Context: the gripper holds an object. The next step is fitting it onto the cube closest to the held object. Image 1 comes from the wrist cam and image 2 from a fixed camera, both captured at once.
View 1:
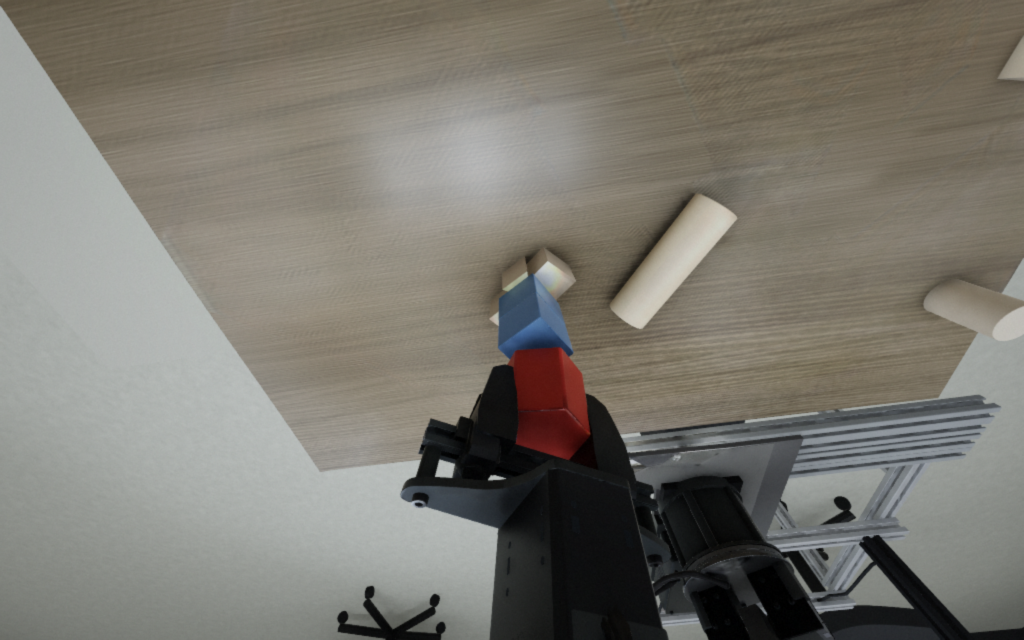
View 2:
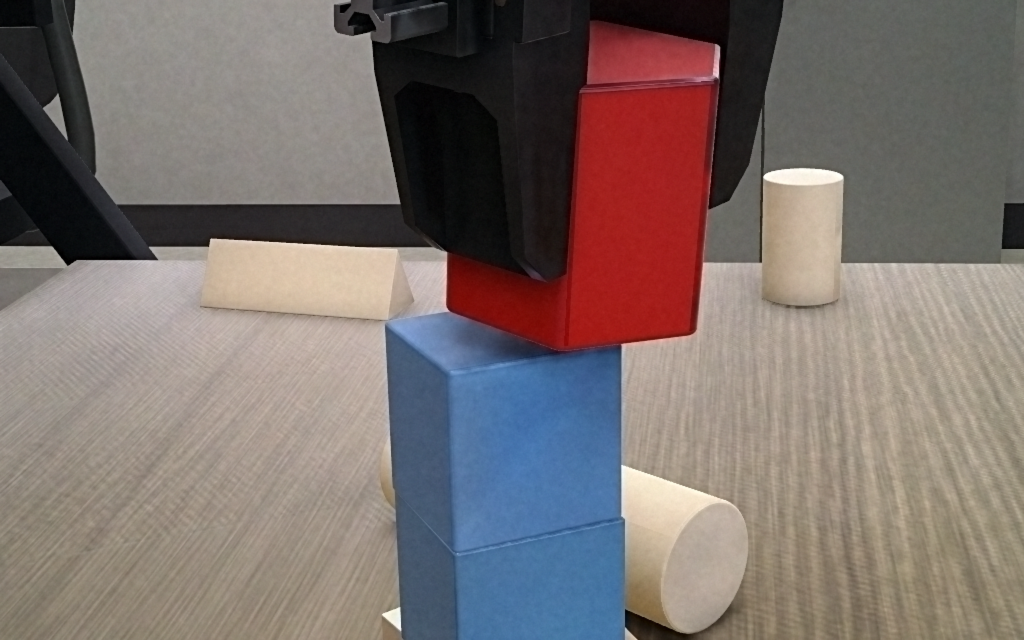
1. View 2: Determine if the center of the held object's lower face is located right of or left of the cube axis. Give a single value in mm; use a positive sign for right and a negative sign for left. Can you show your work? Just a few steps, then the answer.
Leading end at (577, 296), cube at (500, 329)
Gap along the axis ≈ 5.6 mm
Pushed straight on, it lands at (577, 329)
Its miss has a component of 77.8 px right
Scale that way ≈ 6.12 px/mm
Offset = 77.8 / 6.12 = 12.7 mm
=> 12.7

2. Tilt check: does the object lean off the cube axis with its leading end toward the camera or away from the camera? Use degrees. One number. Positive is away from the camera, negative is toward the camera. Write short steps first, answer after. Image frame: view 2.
Leading end at (577, 296)
30 mm back along its center line: (587, 117)
If it were straight, that would be at (573, 112)
The difference has a component of 3.5 px toward the camera
At about 1.12 px/mm, that's 3.5 / 1.12 = 3.1 mm
Its back end leans asin(3.1 / 30) = 6° that way, so its leading end points away from the camera
=> 6

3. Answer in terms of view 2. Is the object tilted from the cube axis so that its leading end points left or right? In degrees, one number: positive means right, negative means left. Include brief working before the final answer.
Leading end at (577, 296)
30 mm back along its center line: (587, 117)
If it were straight, that would be at (573, 112)
The difference has a component of 13.3 px right
At about 6.44 px/mm, that's 13.3 / 6.44 = 2.1 mm
Its back end leans asin(2.1 / 30) = 4° that way, so its leading end points left
=> -4

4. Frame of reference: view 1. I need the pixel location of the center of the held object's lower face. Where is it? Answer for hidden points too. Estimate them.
(540, 375)

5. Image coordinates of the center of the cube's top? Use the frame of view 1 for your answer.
(536, 351)

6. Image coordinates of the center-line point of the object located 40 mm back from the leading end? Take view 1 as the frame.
(541, 438)

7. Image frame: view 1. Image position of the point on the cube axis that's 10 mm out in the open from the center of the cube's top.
(537, 362)

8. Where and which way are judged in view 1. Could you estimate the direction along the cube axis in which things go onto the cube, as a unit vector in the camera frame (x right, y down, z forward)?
[-0.02, -0.49, 0.87]

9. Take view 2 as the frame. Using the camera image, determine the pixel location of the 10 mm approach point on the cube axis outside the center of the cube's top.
(497, 270)

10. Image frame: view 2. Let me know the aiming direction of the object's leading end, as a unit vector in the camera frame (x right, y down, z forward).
[-0.04, 0.92, 0.40]

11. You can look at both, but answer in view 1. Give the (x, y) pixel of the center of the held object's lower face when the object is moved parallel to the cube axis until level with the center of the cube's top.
(539, 369)
